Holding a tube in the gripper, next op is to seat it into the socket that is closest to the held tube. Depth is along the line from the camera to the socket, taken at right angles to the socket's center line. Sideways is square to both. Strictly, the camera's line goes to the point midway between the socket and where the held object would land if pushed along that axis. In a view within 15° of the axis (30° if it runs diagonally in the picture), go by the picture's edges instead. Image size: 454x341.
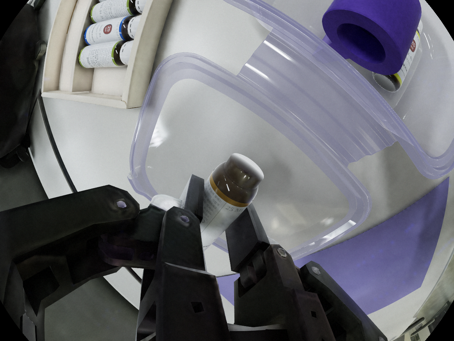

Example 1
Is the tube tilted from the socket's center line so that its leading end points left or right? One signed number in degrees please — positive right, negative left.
+2
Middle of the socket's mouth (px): (360, 44)
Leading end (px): (247, 166)
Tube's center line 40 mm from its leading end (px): (207, 218)
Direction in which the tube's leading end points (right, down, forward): [0.51, -0.72, -0.48]
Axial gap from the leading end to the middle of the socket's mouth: 77.3 mm
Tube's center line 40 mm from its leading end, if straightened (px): (206, 222)
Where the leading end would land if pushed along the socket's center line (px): (340, 28)
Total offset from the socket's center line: 10.9 mm
